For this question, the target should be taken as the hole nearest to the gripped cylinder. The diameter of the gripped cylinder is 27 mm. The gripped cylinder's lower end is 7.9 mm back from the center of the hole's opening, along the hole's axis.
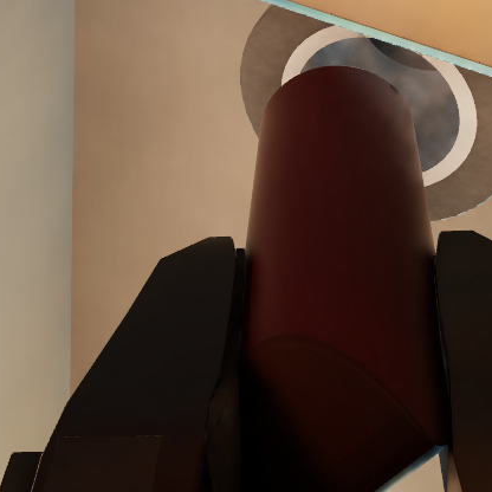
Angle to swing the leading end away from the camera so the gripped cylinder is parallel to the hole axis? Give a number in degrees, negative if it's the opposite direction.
-12
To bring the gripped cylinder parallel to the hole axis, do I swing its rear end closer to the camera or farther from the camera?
Farther
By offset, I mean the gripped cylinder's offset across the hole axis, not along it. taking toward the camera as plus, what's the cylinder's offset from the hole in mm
-1.9 mm
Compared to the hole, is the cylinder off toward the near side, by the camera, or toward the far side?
Toward the far side, 1.9 mm.
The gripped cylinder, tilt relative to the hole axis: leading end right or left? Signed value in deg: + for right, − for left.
-15
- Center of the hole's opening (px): (375, 110)
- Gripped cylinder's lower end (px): (336, 131)
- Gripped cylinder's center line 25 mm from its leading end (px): (338, 217)
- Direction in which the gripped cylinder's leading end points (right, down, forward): [0.05, -0.46, 0.89]
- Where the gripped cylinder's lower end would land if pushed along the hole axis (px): (349, 106)
